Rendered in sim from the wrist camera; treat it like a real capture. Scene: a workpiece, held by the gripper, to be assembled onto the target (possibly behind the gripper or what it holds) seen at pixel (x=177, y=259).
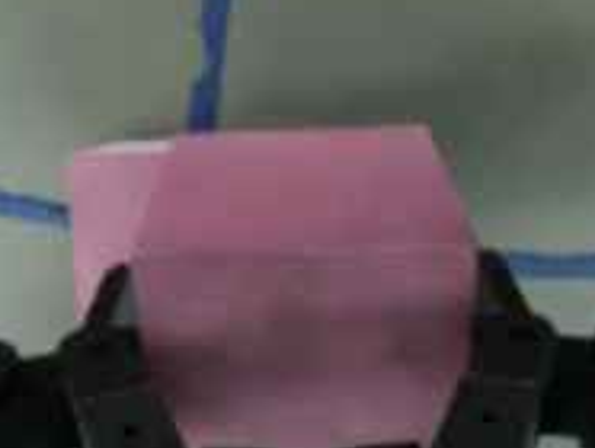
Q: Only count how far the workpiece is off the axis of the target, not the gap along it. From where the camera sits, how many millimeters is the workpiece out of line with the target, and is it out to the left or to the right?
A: 33.3 mm, to the right
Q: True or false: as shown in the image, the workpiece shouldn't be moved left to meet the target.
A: False
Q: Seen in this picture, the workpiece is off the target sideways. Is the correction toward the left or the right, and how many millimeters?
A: Toward the left, 33.3 mm
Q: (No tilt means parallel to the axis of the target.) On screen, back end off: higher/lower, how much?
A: Lower, 18°
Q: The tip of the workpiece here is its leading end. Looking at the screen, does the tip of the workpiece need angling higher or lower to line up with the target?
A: Lower
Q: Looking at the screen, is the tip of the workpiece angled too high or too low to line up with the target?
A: Too high
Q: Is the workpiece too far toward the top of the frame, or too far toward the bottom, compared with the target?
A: Too far toward the top
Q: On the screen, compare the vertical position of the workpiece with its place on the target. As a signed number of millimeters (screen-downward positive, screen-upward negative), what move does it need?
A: +9.8 mm
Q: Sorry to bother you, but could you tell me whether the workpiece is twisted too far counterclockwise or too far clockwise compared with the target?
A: Clockwise
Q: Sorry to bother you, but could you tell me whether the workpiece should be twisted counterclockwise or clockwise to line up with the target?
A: Counterclockwise
